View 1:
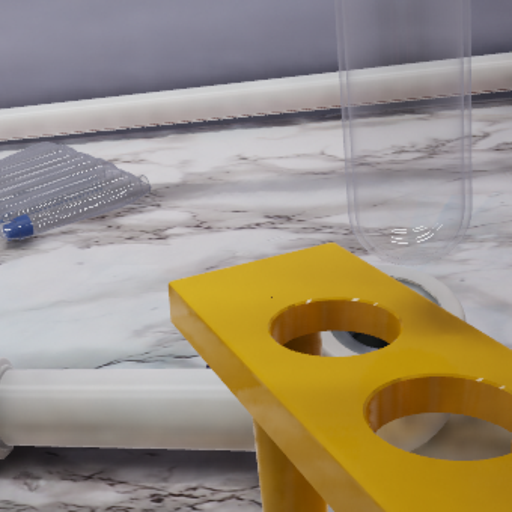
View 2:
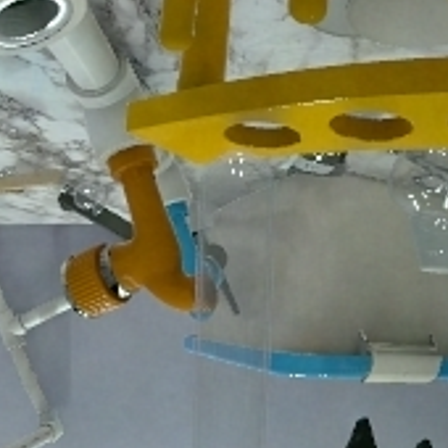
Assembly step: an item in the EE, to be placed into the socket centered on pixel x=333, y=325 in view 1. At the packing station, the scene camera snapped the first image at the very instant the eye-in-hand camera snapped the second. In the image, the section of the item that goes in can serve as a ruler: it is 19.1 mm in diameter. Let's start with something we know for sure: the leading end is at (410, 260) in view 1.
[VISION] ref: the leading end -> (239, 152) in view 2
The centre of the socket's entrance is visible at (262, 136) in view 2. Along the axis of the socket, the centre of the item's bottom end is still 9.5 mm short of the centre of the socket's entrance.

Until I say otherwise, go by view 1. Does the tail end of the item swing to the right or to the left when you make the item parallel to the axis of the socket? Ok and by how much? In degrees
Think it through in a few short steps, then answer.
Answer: Leading end at (410, 260)
30 mm back along its center line: (404, 93)
If it were straight, that would be at (406, 92)
The difference has a component of 2.6 px to the left
At about 6.69 px/mm, that's 2.6 / 6.69 = 0.4 mm
Its tail end leans asin(0.4 / 30) = 1° that way, so its leading end points to the right
Answer: 1° right
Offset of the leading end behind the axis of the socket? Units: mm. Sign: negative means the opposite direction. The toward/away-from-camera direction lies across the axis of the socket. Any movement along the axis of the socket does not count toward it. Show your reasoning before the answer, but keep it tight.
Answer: View 1: leading end at (410, 260), socket at (333, 325)
View 2: leading end at (239, 152), socket at (262, 136)
Let g be the gap along the axis, d the offset away from view 1's camera, and s the offset to the right in view 1
s ≈ 13.0 mm
In view 1 it looks 11.0 mm out along the axis: 0.89 g + 0.46 d - 0.02 s = 11.0
In view 2 it looks -5.6 mm across the axis (right is positive): -1.0 d + 0.04 s = -5.6
Solving: g = 9.5 mm, d = 6.1 mm
Answer: 6.1
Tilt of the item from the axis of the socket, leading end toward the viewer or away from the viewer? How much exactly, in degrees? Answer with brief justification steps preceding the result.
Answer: If it were straight, the item would be seen about 66° from end-on
It's seen about 65° from end-on
Its tail end leans 66 - 65 = 1° toward the viewer, so its leading end points away from the viewer
Answer: 1° away
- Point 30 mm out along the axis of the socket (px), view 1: (324, 164)
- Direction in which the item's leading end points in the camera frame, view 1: [0.19, 0.92, 0.36]
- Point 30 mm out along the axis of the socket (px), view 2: (256, 237)
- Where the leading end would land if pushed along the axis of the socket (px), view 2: (241, 118)
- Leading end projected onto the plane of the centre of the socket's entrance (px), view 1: (411, 309)
